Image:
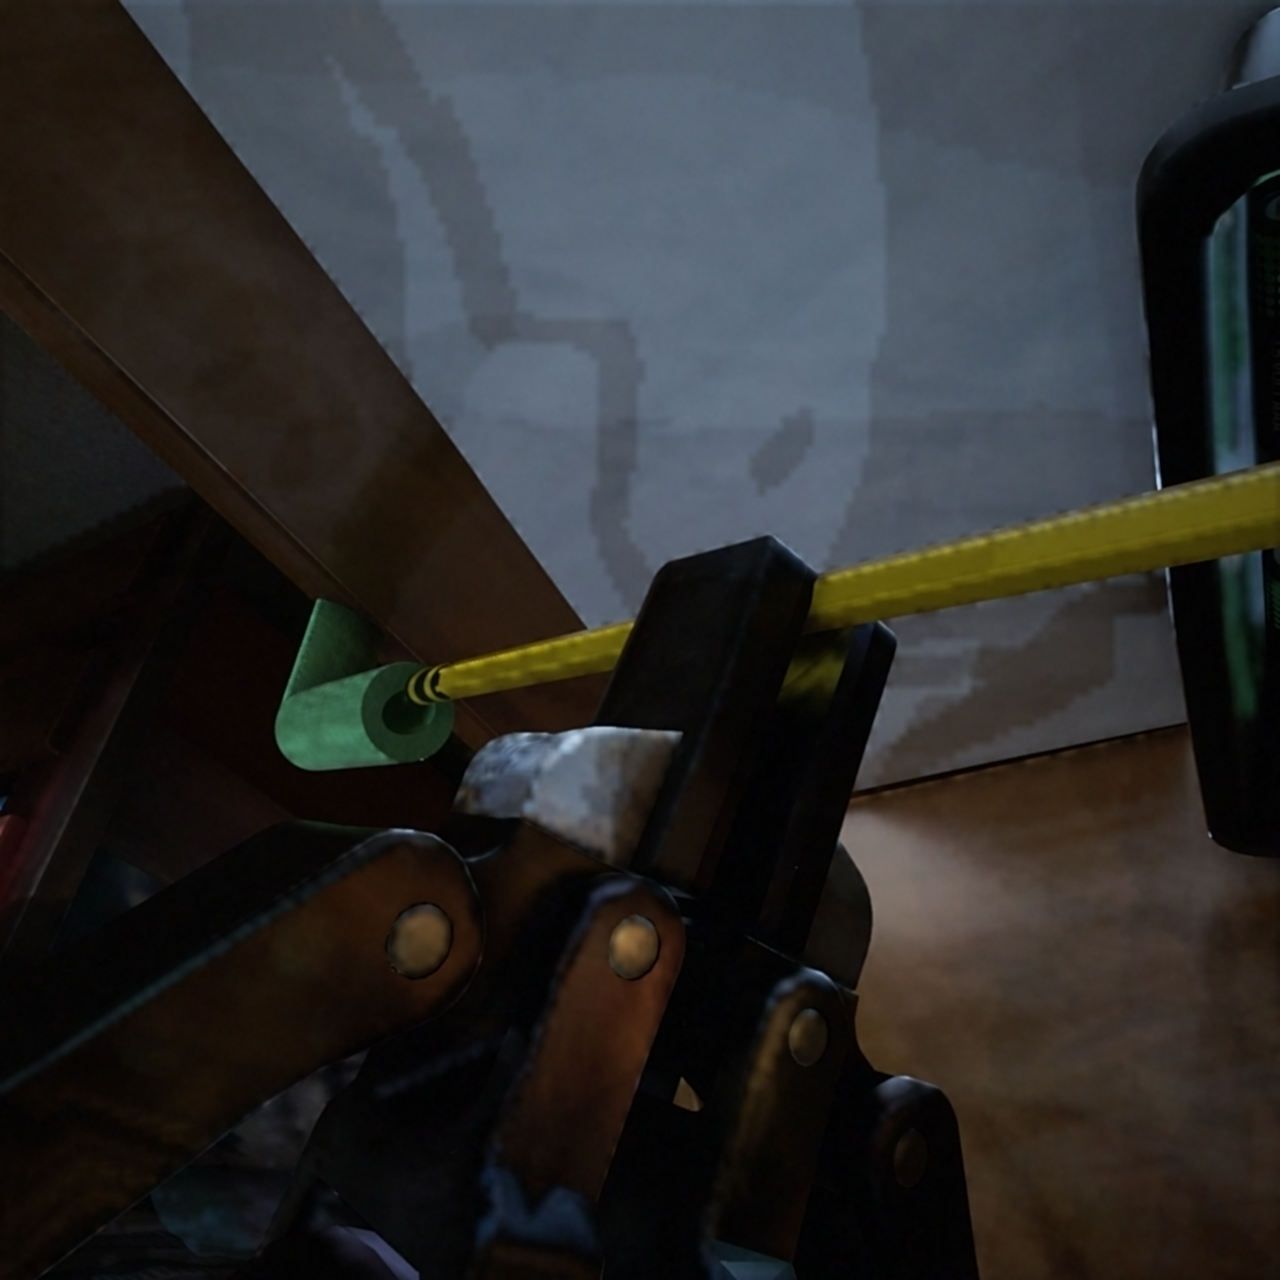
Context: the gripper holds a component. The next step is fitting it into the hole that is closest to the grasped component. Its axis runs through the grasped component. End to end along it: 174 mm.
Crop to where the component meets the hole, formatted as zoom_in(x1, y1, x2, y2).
zoom_in(320, 630, 490, 800)
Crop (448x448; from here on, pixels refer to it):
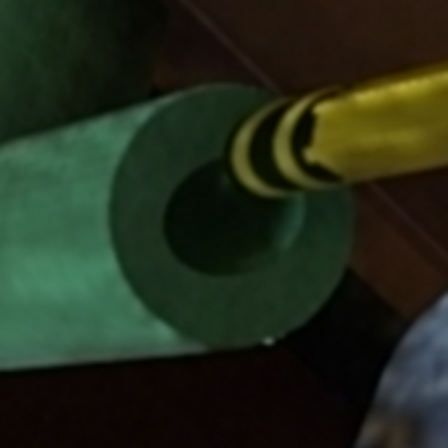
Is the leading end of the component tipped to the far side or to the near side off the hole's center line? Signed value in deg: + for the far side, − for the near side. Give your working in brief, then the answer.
If it were straight, the component would be seen about 24° from end-on
It's seen about 25° from end-on
Its tail end leans 25 - 24 = 1° to the far side, so its leading end points to the near side
Final answer: -1
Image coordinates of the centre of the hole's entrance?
(234, 215)
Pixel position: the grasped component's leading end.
(270, 154)
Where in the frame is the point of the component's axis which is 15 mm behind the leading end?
(369, 133)
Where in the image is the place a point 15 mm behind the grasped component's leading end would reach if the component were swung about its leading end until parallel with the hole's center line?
(364, 133)
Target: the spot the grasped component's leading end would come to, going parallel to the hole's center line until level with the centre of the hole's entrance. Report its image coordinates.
(227, 164)
